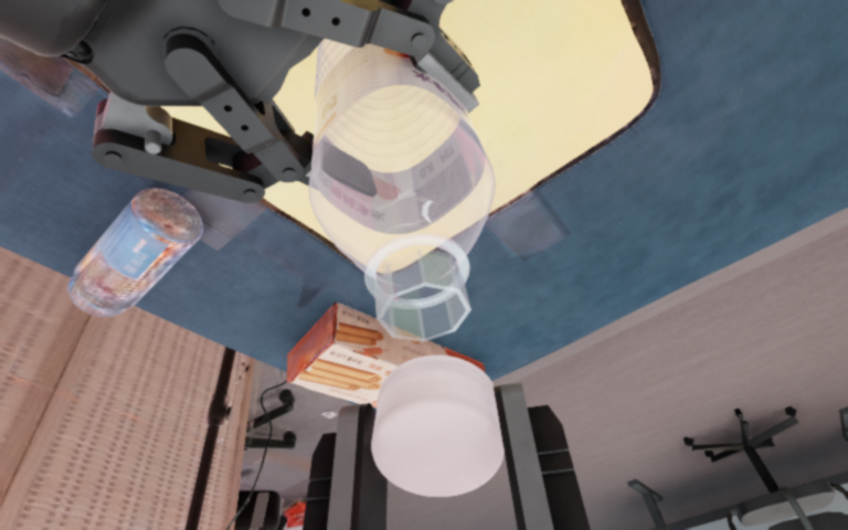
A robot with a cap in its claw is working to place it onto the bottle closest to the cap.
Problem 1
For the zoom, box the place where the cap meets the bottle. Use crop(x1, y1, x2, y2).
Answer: crop(240, 230, 540, 530)
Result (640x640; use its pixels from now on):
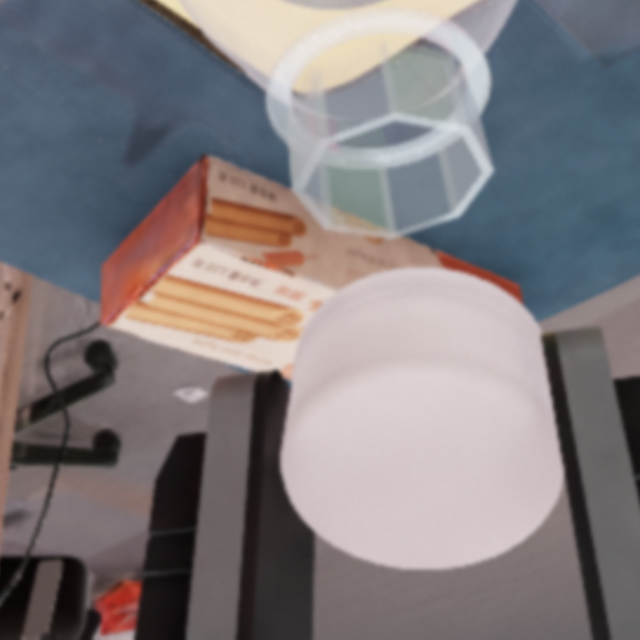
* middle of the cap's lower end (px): [422, 369]
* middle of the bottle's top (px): [394, 181]
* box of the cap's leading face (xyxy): [295, 266, 550, 461]
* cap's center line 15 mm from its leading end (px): [421, 464]
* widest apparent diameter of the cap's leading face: 255 px
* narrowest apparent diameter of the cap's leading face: 194 px
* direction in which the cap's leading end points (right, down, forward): [0.03, -0.44, 0.90]
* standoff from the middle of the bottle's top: 2.07 cm
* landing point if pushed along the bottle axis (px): [400, 233]
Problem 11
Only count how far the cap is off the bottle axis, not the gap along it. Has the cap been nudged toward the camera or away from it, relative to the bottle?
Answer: Away from it
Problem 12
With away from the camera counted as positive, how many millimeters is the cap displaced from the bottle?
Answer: 12.1 mm
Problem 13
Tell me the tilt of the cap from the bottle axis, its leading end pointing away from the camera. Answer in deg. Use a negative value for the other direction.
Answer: 20
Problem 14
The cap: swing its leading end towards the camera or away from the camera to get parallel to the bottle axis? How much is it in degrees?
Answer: towards, 20°
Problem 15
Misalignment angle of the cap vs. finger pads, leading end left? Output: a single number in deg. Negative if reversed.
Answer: 0
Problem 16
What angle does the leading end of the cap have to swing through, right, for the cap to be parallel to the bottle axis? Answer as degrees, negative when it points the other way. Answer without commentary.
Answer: -6
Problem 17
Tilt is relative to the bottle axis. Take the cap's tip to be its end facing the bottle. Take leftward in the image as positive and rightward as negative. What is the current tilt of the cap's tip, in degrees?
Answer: -6°
